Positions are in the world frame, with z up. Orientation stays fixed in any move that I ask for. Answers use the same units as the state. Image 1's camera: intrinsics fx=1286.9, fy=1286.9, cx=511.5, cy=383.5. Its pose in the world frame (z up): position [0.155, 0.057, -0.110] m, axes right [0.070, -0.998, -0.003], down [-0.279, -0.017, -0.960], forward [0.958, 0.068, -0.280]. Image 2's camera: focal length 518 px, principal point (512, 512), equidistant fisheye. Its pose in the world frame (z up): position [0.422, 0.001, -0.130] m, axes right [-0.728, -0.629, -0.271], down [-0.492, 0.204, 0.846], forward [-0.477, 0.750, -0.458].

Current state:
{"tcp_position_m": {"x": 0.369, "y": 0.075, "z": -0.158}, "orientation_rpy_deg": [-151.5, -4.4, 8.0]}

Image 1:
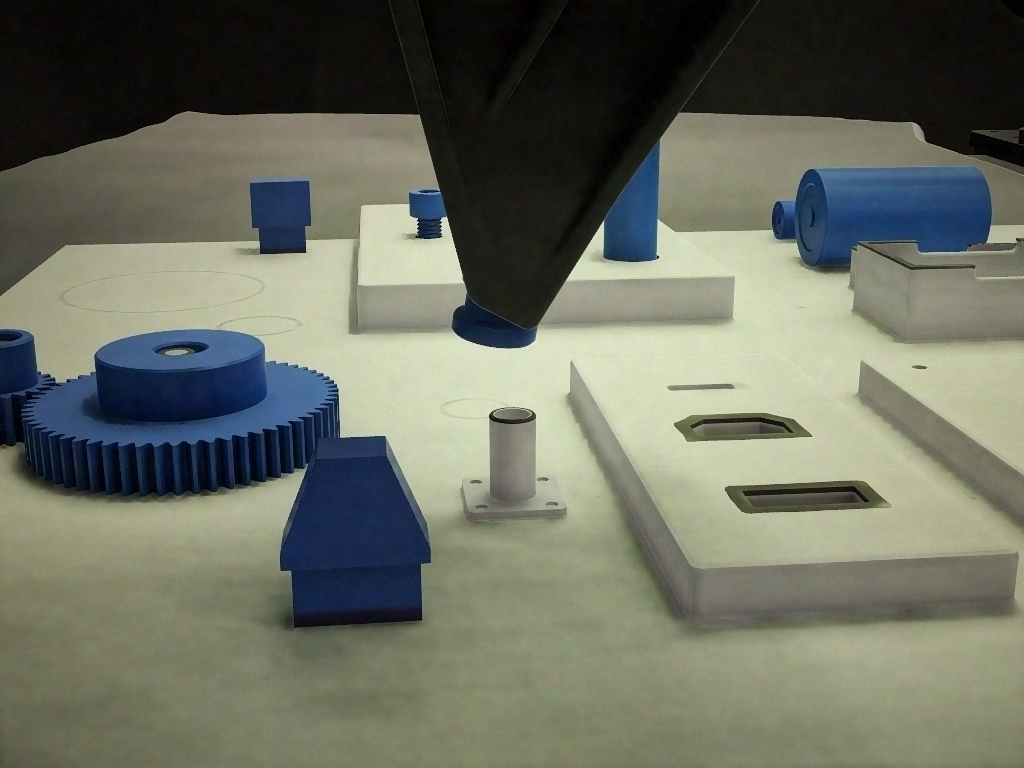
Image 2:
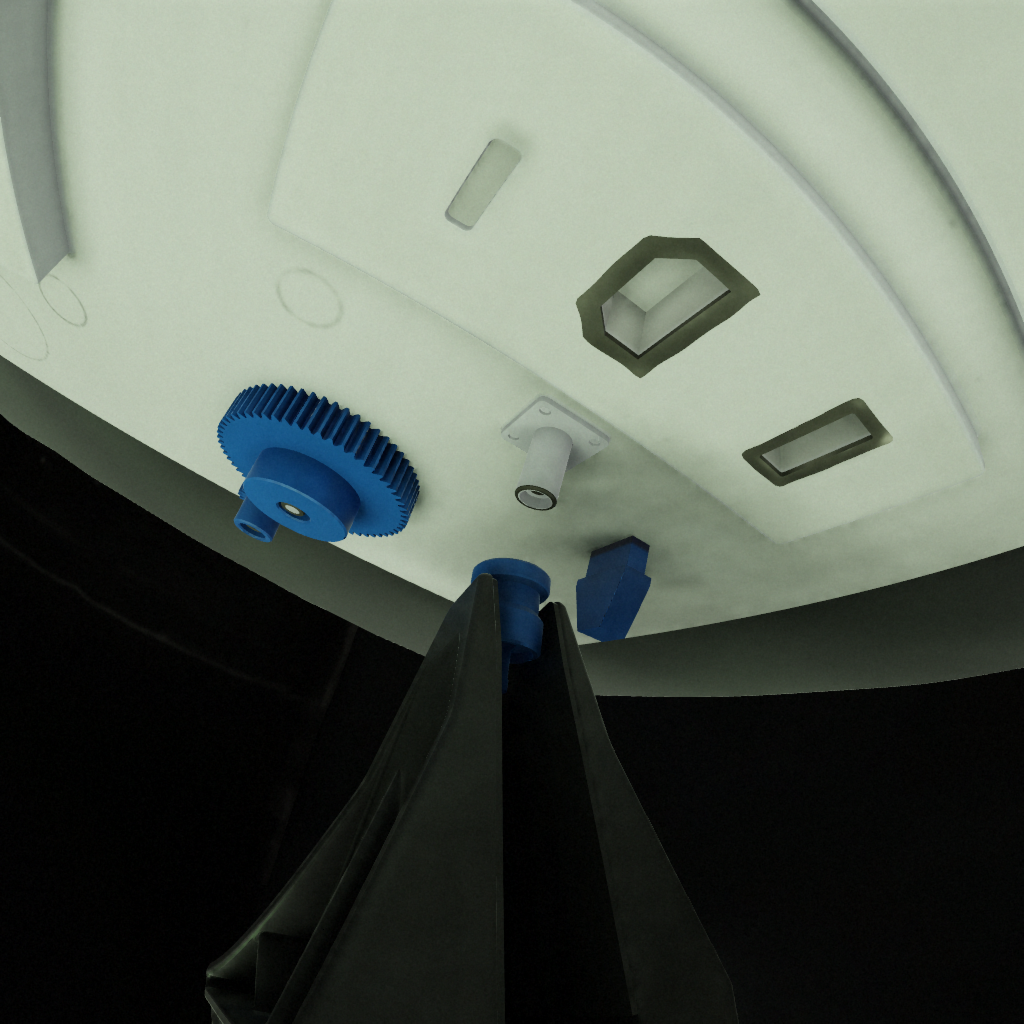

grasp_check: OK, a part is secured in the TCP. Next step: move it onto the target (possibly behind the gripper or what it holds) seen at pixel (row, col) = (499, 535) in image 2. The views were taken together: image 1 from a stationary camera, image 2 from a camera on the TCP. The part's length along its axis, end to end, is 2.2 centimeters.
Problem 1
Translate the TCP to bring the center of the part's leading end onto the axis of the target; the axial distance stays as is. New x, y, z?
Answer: {"x": 0.371, "y": 0.072, "z": -0.158}
